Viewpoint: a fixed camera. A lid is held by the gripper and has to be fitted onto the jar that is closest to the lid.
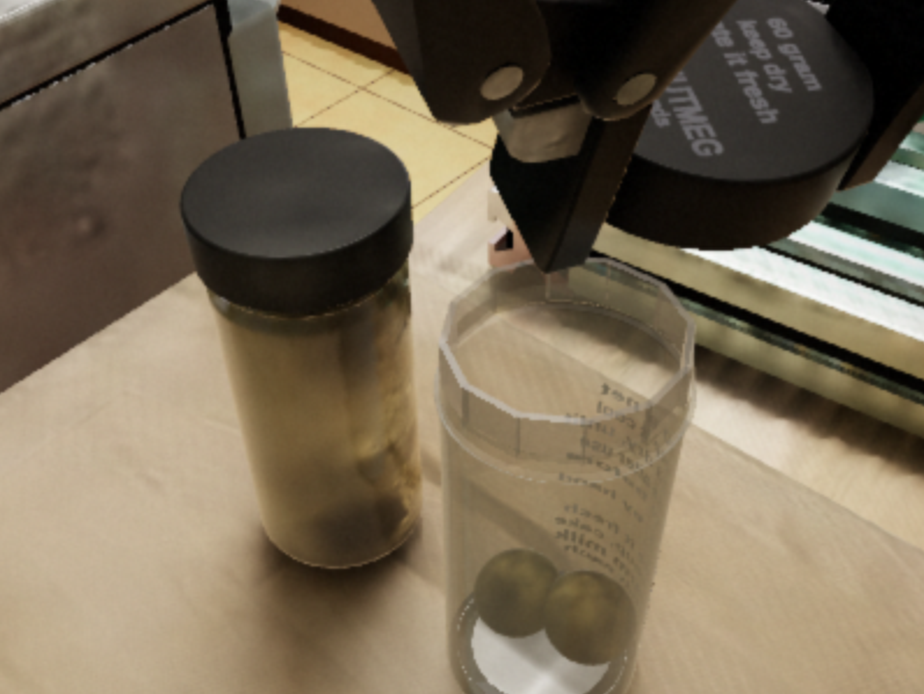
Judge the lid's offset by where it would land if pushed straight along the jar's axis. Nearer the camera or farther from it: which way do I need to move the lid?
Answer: Nearer the camera.
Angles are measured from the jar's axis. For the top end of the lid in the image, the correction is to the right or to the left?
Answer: left
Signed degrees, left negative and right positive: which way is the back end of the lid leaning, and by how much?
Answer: +10°
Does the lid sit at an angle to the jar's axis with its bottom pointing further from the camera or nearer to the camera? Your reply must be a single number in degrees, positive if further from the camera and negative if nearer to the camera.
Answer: 9
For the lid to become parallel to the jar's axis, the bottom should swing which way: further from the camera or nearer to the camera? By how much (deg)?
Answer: nearer, 9 deg
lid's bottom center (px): [680, 132]
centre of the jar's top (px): [566, 333]
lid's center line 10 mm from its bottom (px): [700, 80]
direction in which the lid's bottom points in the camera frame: [-0.08, 0.50, 0.86]
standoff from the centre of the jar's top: 30.6 mm
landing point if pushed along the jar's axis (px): [658, 286]
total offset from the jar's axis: 21.1 mm
